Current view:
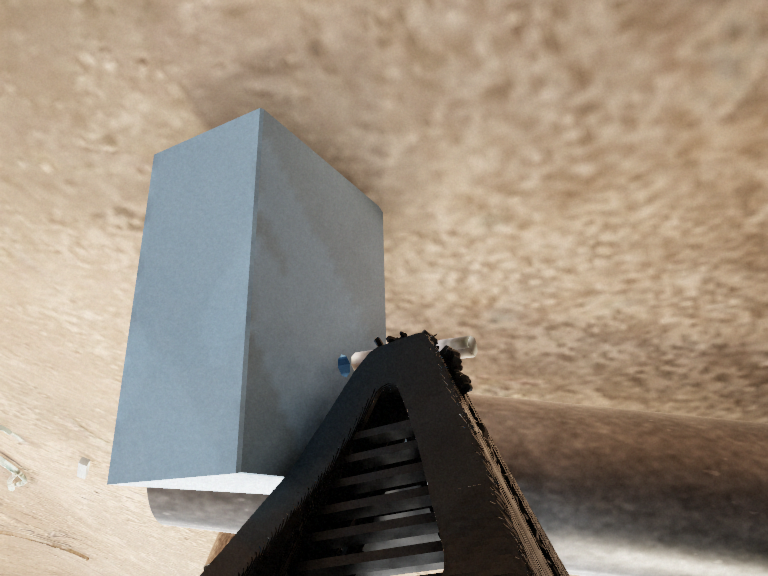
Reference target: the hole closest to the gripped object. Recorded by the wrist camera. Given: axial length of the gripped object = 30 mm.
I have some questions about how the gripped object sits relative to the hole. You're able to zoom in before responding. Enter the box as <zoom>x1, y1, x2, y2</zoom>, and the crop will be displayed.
<zoom>300, 340, 400, 440</zoom>
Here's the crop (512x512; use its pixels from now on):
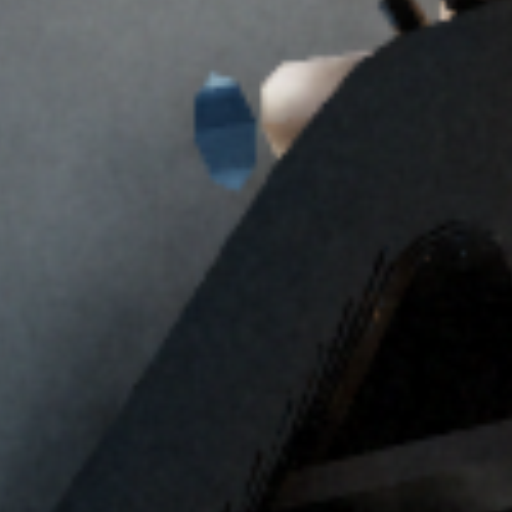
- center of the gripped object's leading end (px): (284, 115)
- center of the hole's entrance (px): (225, 131)
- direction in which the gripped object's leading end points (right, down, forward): [-0.85, 0.18, 0.50]
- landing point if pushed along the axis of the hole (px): (223, 126)
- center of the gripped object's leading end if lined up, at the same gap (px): (286, 121)

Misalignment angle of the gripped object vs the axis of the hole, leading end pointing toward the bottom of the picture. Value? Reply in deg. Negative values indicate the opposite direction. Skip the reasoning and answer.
-2

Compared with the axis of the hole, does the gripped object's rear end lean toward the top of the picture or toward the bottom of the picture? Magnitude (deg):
down, 2°
